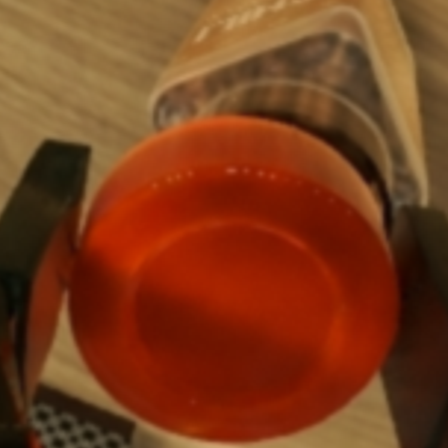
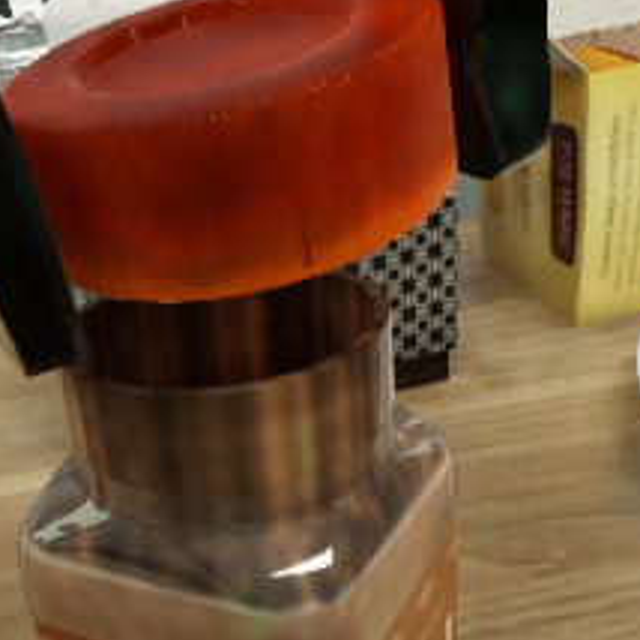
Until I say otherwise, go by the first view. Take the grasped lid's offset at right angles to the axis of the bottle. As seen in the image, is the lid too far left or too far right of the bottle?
Too far left

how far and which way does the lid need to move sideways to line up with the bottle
4.6 mm right

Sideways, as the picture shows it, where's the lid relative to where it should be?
Too far left

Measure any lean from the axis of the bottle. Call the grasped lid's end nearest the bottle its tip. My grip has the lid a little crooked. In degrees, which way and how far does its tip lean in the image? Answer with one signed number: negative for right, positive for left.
8°

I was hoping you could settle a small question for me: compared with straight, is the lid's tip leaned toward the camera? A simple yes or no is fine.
No

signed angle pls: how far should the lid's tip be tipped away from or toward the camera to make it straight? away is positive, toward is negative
-5°
